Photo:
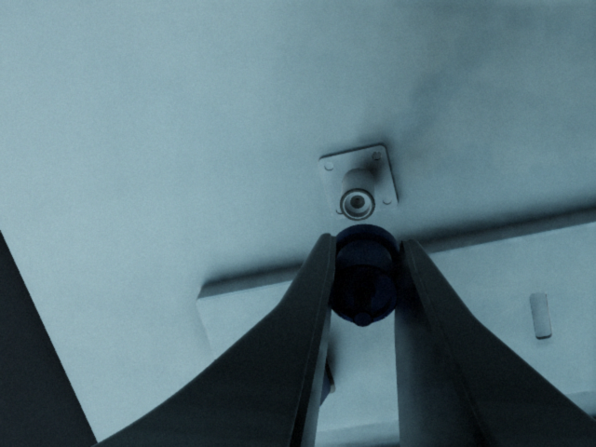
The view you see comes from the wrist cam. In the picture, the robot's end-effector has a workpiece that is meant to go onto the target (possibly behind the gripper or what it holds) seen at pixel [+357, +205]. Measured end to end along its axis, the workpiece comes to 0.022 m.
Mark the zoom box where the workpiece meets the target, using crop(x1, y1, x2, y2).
crop(270, 130, 460, 320)
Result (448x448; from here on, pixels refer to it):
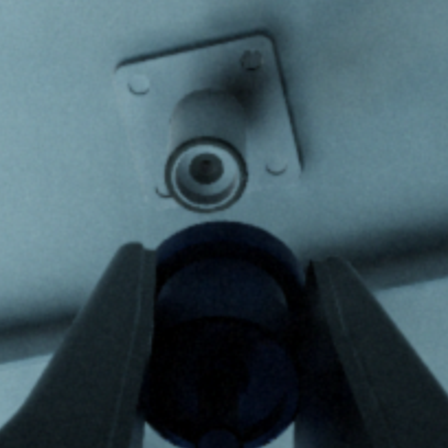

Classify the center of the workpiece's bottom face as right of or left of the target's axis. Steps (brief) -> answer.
Leading end at (222,290), target at (205,177)
Gap along the axis ≈ 26.1 mm
Pushed straight on, it lands at (224,176)
Its miss has a component of 18.4 px right
Scale that way ≈ 9.96 px/mm
Offset = 18.4 / 9.96 = 1.8 mm
Answer: right

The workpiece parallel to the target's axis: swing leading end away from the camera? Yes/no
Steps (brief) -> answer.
If it were straight, the workpiece would be seen about 26° from end-on
It's seen about 32° from end-on
Its back end leans 32 - 26 = 6° away from the camera, so its leading end points toward the camera
Answer: yes

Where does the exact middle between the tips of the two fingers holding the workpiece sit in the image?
(222,281)

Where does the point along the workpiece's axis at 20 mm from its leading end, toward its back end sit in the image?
(219,427)

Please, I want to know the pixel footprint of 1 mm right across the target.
9.9

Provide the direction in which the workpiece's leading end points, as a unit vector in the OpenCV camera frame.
[0.09, -0.49, 0.87]

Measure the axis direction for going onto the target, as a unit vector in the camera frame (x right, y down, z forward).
[0.09, -0.40, 0.91]

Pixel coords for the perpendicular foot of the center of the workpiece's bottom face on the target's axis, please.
(200,290)
